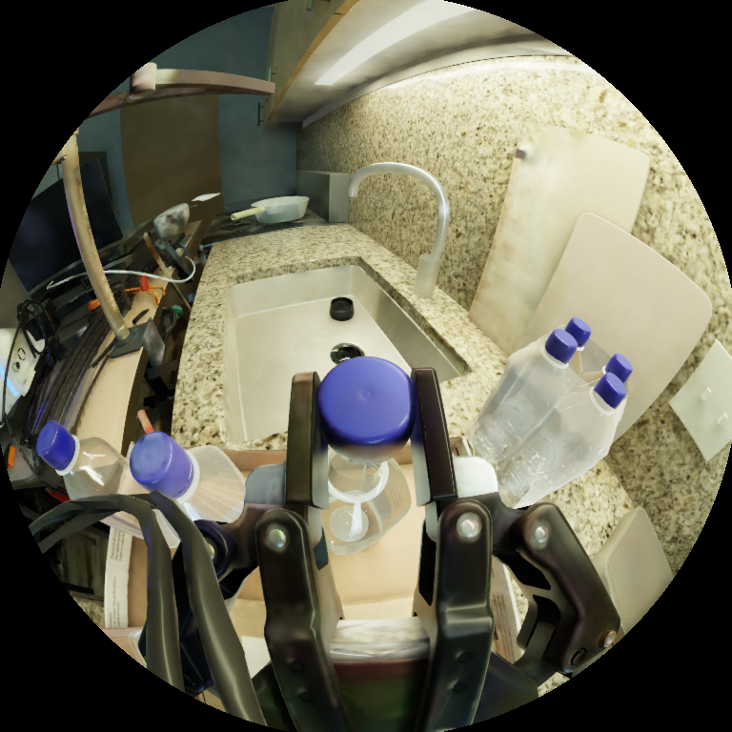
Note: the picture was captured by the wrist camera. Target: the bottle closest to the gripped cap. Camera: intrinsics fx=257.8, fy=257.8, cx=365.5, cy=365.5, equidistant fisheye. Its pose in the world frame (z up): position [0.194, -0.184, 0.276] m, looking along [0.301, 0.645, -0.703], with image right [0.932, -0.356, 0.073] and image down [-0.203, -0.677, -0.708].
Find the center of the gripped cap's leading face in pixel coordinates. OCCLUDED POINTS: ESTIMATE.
(367, 424)

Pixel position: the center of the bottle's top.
(356, 454)

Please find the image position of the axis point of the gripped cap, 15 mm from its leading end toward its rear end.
(367, 405)

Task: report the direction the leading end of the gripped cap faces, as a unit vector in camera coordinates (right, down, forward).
[0.01, 0.57, 0.82]

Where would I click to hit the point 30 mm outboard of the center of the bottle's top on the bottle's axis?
(360, 414)

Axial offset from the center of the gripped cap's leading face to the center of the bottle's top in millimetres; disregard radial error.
24 mm

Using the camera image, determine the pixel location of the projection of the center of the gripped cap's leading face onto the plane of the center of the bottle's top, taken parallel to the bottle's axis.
(362, 454)

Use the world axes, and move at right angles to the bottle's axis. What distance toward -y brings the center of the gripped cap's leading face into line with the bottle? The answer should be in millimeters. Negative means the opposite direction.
-1

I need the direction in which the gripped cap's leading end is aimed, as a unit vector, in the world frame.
[0.14, 0.14, -0.98]

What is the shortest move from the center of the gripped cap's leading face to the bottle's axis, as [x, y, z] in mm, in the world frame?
[-2.6, 1.1, 0.0]

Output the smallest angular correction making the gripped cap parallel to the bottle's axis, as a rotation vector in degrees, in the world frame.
[-8, 8, 0]

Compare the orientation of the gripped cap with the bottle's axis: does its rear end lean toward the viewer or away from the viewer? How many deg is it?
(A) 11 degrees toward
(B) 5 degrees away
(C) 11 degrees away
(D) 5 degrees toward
A

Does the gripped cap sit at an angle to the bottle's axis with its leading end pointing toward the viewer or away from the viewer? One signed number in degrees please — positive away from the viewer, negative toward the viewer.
11

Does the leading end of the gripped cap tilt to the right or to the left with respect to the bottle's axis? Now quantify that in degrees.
4 degrees right

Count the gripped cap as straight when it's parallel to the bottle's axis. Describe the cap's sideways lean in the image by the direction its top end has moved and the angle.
Left, 4°
